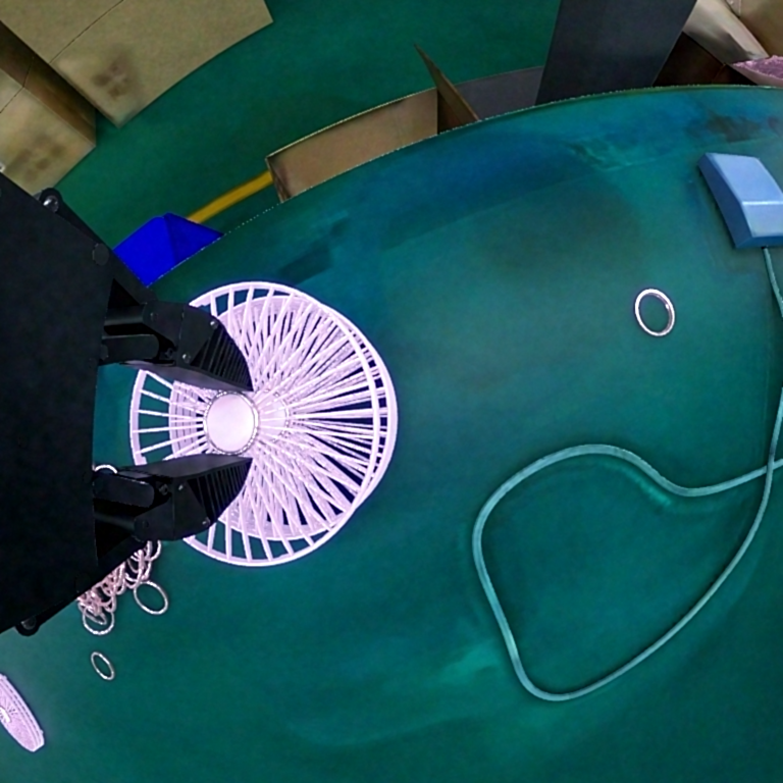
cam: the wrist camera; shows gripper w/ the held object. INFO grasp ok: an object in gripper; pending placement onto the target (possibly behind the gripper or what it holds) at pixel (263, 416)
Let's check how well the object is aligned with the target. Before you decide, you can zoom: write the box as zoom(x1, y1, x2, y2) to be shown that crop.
zoom(80, 250, 420, 590)
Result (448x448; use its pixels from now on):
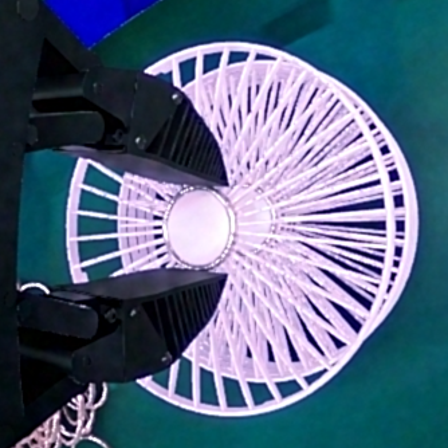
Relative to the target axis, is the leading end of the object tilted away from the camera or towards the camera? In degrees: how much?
0 degrees
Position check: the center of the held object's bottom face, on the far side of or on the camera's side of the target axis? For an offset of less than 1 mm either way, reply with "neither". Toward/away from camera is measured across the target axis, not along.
far side
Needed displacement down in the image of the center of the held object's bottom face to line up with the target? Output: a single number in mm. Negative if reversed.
-4
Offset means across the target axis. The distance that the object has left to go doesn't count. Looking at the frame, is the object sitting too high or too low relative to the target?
Too low
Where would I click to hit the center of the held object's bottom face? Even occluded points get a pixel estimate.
[212, 228]
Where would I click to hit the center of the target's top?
[241, 219]
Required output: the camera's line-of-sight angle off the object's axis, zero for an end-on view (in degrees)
29 degrees
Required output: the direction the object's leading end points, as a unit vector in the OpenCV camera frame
[0.12, 0.09, 0.99]
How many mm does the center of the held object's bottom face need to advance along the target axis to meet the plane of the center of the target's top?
23 mm
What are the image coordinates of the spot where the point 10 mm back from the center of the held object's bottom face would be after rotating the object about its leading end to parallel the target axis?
[199, 228]
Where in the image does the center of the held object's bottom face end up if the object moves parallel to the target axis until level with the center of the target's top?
[237, 228]
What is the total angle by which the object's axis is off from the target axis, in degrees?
1 degree
